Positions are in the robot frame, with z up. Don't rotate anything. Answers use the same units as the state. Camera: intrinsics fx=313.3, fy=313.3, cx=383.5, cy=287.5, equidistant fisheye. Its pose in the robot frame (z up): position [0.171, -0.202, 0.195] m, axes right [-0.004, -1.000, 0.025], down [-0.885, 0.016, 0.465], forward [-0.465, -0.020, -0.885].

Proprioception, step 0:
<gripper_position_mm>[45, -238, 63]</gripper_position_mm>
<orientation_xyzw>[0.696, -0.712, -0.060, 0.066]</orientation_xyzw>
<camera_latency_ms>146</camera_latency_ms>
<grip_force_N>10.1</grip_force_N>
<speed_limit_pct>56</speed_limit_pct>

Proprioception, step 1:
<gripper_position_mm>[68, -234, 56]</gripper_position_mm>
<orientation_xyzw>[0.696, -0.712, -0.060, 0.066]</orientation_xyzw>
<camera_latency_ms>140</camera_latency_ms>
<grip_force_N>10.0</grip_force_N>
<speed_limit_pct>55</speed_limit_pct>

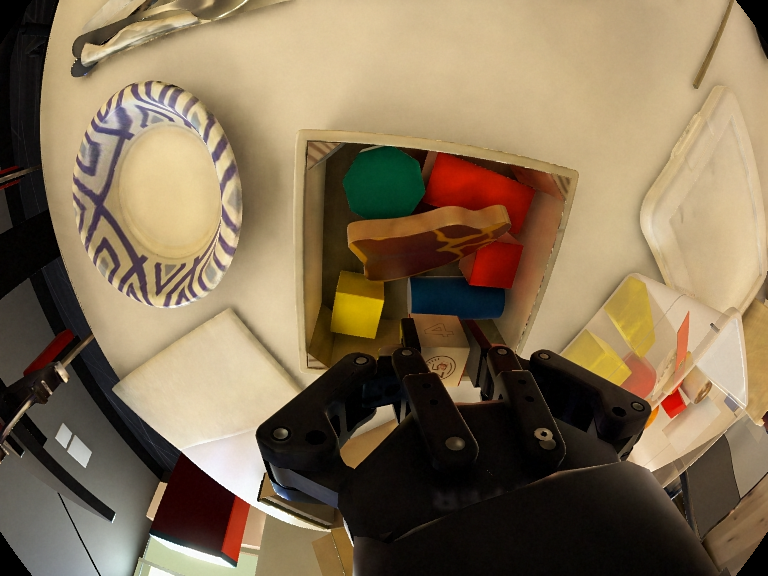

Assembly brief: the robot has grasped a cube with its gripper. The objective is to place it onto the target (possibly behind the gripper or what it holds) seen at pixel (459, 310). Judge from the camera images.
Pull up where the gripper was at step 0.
[45, -238, 63]

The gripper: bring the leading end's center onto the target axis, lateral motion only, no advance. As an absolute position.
[76, -255, 56]
